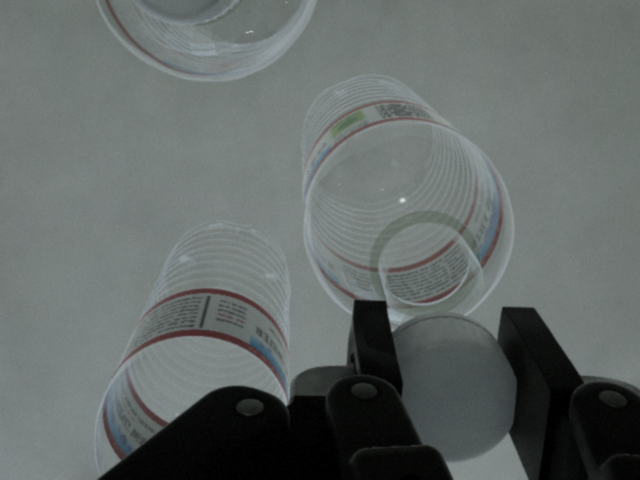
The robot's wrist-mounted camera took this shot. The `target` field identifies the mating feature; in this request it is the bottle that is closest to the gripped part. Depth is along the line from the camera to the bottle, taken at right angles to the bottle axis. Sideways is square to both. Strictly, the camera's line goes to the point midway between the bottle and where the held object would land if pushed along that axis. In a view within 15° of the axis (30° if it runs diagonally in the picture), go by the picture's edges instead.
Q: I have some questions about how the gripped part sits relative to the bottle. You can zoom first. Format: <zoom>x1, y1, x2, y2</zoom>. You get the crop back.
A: <zoom>260, 170, 570, 480</zoom>
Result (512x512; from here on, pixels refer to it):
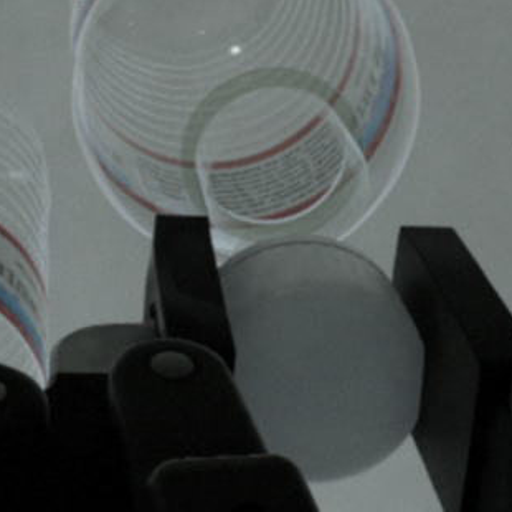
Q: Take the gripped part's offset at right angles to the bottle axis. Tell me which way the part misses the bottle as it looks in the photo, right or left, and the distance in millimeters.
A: Left, 7 millimeters
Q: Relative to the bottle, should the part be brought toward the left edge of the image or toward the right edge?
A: It should be brought toward the right edge.
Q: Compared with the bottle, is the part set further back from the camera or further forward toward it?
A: Further back
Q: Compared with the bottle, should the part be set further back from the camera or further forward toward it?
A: Further forward
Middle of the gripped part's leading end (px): [296, 335]
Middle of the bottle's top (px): [273, 158]
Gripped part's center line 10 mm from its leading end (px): [309, 370]
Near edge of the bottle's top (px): [238, 76]
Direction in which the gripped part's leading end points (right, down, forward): [-0.02, -0.27, 0.96]
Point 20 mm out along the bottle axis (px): [296, 206]
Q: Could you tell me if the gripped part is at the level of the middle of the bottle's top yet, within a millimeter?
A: No
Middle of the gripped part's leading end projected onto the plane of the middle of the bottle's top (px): [249, 213]
